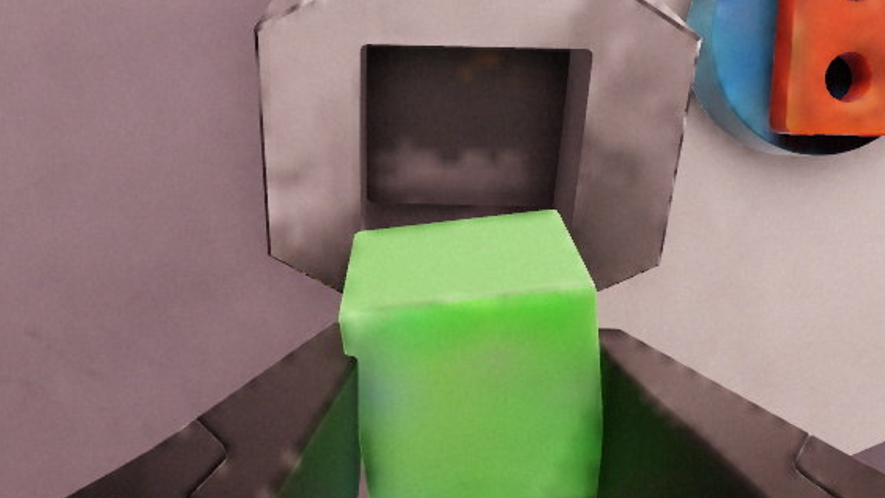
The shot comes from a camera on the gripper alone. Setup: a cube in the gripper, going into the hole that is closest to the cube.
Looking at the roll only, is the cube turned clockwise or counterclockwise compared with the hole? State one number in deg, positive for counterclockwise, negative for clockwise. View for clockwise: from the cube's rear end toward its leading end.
8

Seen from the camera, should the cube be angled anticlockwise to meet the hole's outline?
No

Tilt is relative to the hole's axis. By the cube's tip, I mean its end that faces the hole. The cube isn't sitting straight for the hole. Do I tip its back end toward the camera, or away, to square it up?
Away

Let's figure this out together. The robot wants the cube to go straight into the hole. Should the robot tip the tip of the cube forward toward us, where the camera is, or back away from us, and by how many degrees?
Forward toward us, 8 degrees.

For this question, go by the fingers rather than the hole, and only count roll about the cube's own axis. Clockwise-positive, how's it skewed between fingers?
-8°

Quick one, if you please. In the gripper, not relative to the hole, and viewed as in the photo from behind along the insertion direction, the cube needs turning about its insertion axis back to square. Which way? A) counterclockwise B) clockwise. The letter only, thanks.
B

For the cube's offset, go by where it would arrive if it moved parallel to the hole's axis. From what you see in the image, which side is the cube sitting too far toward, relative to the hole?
The left

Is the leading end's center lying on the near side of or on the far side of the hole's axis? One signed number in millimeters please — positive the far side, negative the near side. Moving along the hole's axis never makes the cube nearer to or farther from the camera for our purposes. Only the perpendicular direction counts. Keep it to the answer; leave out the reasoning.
19

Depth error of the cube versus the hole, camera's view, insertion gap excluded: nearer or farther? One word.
farther
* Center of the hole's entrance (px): (470, 155)
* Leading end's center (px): (465, 311)
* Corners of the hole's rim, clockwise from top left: (359, 44), (594, 49), (568, 255), (360, 250)
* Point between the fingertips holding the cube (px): (455, 365)
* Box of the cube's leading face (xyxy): [353, 206, 569, 407]
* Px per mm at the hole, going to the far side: 6.9
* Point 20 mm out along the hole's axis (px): (478, 221)
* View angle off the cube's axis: 24°
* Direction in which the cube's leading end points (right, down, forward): [0.02, -0.36, 0.93]
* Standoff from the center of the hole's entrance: 8 mm
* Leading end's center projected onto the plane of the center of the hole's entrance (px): (462, 281)
